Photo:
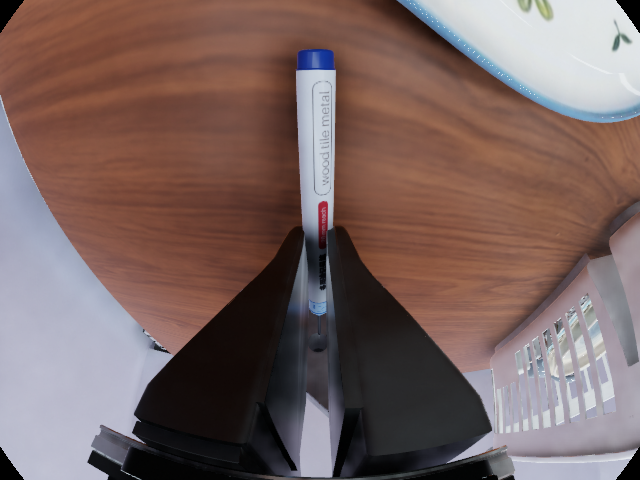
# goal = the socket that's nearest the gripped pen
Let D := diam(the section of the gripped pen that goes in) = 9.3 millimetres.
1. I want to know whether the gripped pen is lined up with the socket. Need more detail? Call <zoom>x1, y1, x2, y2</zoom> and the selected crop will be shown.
<zoom>270, 260, 370, 360</zoom>
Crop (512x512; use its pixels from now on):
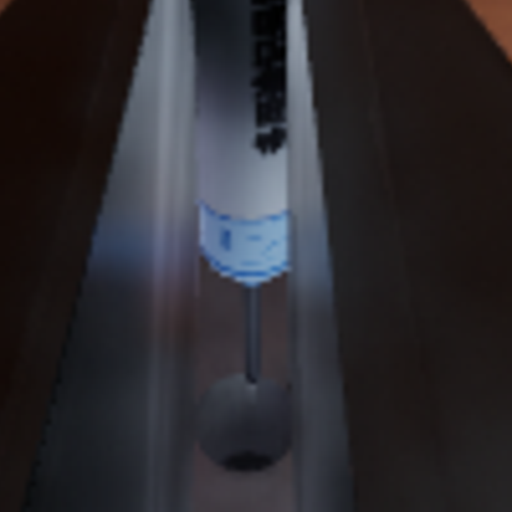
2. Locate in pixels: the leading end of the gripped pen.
(253, 380)
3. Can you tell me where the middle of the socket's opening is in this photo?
(245, 422)
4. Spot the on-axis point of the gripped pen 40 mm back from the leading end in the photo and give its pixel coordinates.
(249, 118)
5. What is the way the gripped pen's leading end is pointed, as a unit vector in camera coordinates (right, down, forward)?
[0.01, 0.80, 0.59]
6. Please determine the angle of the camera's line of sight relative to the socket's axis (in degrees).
19°
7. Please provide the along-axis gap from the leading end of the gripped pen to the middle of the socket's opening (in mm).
3 mm
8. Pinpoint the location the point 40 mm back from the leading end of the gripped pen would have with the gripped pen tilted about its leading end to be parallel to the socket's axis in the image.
(251, 203)
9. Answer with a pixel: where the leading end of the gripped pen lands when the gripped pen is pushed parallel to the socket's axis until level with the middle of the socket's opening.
(253, 388)
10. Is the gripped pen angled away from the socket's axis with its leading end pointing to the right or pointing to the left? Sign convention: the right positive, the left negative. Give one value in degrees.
0
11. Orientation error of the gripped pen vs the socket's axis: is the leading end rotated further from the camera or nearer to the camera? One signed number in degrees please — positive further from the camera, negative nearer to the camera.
-12
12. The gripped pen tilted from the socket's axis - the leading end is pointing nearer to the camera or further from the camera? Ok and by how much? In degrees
Nearer, 12°
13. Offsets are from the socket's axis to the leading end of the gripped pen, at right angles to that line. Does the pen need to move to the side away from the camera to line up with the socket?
No
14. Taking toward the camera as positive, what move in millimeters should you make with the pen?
4 mm
